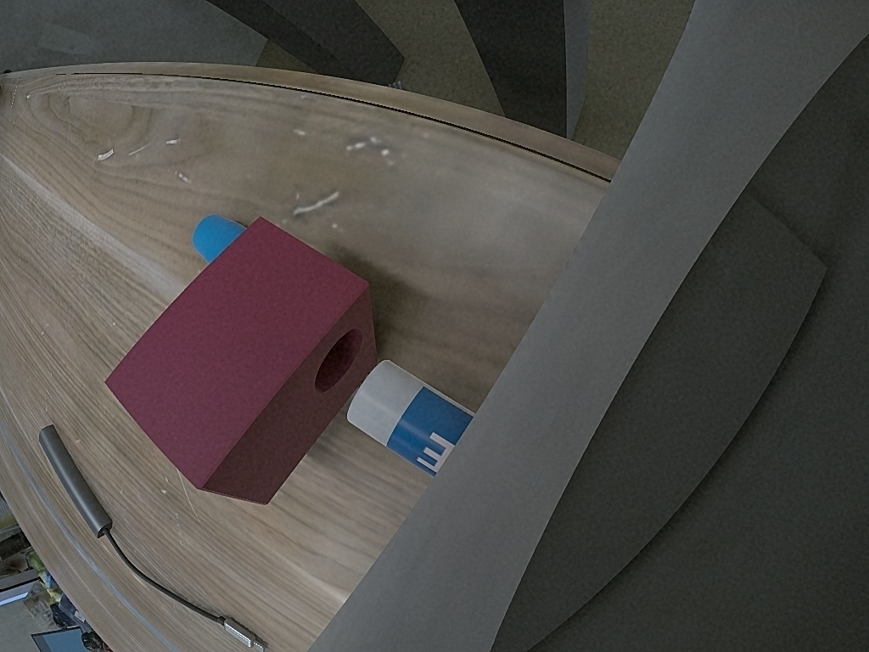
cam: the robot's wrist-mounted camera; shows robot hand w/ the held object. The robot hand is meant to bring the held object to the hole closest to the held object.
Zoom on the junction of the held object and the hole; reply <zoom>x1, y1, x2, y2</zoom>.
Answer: <zoom>180, 180, 460, 460</zoom>
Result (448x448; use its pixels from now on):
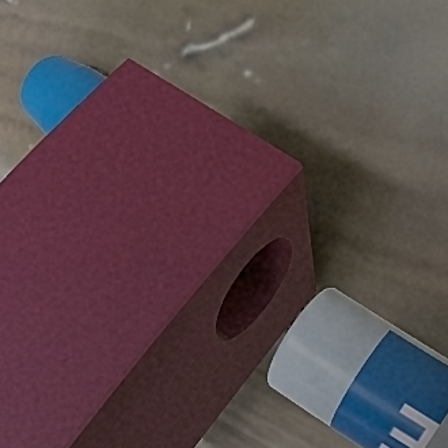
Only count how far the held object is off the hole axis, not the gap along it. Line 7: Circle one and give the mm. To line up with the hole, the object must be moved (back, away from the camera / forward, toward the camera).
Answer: Back, away from the camera, 5.5 mm
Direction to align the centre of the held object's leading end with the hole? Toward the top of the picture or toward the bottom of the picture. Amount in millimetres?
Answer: 2.0 mm up
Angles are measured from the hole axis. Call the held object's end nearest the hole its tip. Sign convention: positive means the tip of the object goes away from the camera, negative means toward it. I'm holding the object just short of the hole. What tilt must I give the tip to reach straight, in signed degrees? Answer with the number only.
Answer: 1.6
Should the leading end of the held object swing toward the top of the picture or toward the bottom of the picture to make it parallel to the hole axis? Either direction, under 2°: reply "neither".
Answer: neither
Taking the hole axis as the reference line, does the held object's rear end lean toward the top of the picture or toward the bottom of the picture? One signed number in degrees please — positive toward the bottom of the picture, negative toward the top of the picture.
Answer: -1.0
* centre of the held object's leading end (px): [300, 335]
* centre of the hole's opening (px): [255, 289]
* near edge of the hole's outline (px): [237, 276]
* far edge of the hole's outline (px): [270, 300]
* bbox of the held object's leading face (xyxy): [265, 285, 333, 384]
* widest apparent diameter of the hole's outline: 122 px
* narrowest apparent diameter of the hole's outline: 41 px
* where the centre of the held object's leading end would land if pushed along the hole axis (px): [239, 293]
